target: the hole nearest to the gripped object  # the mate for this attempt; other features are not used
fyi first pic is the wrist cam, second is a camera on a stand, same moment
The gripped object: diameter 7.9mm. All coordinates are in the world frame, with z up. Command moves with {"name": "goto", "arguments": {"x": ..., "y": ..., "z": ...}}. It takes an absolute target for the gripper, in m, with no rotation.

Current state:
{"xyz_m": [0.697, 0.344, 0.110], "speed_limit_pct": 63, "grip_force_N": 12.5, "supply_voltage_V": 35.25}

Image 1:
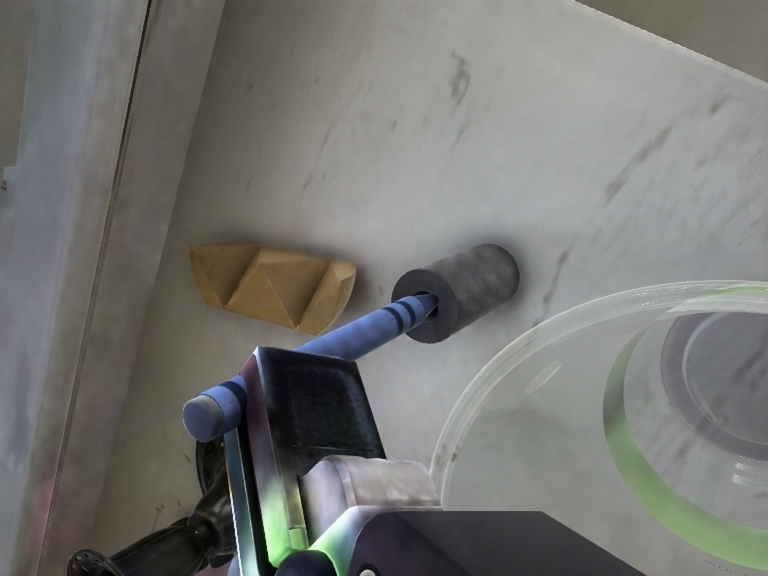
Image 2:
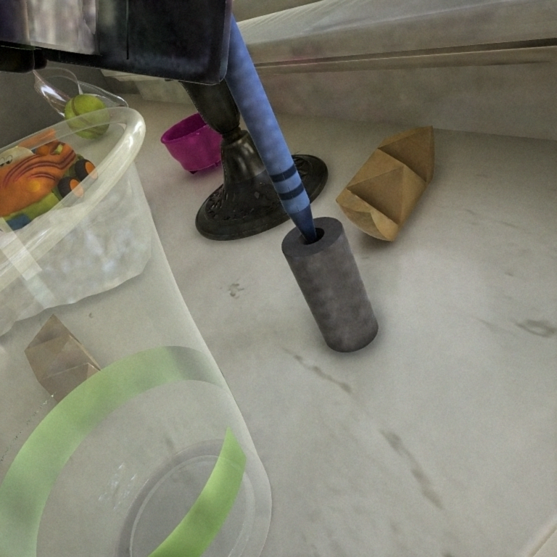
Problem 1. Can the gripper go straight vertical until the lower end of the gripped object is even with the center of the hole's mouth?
{"name": "goto", "arguments": {"x": 0.697, "y": 0.344, "z": 0.108}}
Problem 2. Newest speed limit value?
63%
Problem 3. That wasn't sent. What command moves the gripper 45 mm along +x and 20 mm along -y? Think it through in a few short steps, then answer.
Now at [0.697, 0.344, 0.110]
Move by [0.045, -0.020, 0.000]
x: 0.697 + 0.045 = 0.742
y: 0.344 - 0.020 = 0.324
z: 0.110 + 0.000 = 0.110
Final answer: {"name": "goto", "arguments": {"x": 0.742, "y": 0.324, "z": 0.110}}
